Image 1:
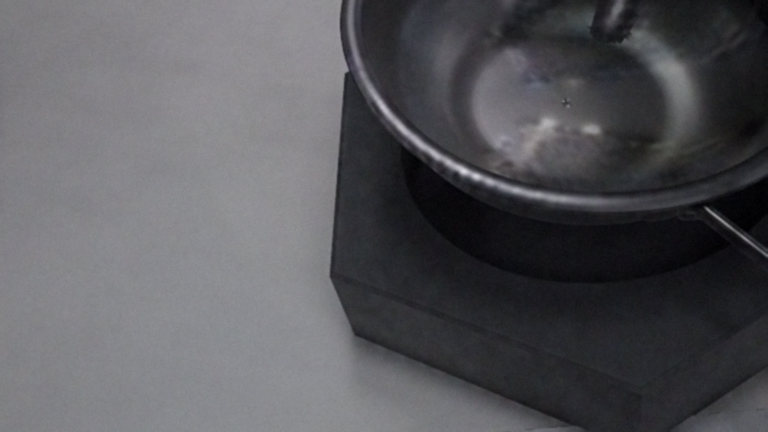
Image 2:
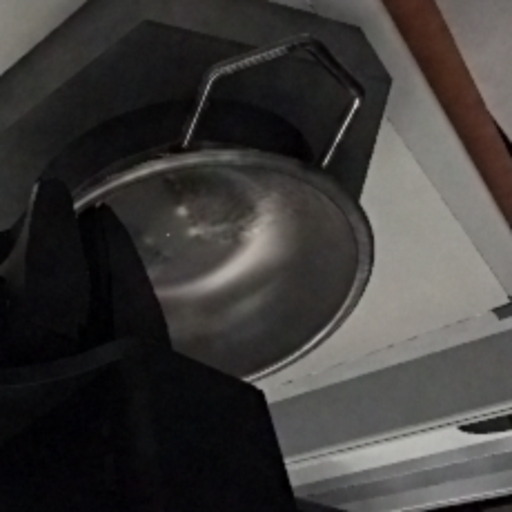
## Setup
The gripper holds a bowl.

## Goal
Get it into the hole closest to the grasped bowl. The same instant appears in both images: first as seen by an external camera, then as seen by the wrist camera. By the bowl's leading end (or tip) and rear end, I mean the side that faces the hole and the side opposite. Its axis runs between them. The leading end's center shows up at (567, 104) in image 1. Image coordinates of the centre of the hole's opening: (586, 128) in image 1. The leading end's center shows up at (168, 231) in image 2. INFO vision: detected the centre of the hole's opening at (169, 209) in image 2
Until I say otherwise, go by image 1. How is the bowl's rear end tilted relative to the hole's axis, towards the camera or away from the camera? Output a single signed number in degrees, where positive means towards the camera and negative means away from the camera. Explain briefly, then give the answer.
Leading end at (567, 104)
20 mm back along its center line: (578, 41)
If it were straight, that would be at (563, 34)
The difference has a component of 6.2 px towards the camera
At about 2.97 px/mm, that's 6.2 / 2.97 = 2.1 mm
Its rear end leans asin(2.1 / 20) = 6° that way, so its leading end points away from the camera
Final answer: 6
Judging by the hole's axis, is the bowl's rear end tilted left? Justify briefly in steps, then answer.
Leading end at (567, 104)
20 mm back along its center line: (578, 41)
If it were straight, that would be at (563, 34)
The difference has a component of 14.9 px right
At about 4.88 px/mm, that's 14.9 / 4.88 = 3.1 mm
Its rear end leans asin(3.1 / 20) = 9° that way, so its leading end points left
Final answer: No
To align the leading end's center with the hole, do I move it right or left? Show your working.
Leading end at (567, 104), hole at (586, 128)
Gap along the axis ≈ 4.7 mm
Pushed straight in, it lands at (567, 119)
Its miss has a component of 18.1 px left
Scale that way ≈ 4.43 px/mm
Offset = 18.1 / 4.43 = 4.1 mm
Final answer: Right
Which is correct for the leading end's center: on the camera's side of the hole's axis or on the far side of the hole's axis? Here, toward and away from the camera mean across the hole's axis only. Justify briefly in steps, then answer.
Image 1: leading end at (567, 104), hole at (586, 128)
Image 2: leading end at (168, 231), hole at (169, 209)
Let g be the gap along the axis, d the offset away from image 1's camera, and s the offset to the right in image 1
s ≈ -4.1 mm
In image 1 it looks 5.5 mm out along the axis: 0.72 g + 0.69 d + 0.01 s = 5.5
In image 2 it looks -1.6 mm across the axis (right is positive): -0.94 d - 0.35 s = -1.6
Solving: g = 4.6 mm, d = 3.2 mm
Final answer: Far side
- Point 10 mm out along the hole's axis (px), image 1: (585, 95)
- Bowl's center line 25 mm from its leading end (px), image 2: (186, 290)
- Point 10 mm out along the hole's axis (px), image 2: (175, 235)
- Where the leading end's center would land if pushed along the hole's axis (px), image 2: (166, 220)
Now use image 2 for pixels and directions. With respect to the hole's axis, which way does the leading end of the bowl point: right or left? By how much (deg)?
Left, 3 deg
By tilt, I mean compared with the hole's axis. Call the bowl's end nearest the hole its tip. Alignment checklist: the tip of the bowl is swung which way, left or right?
left
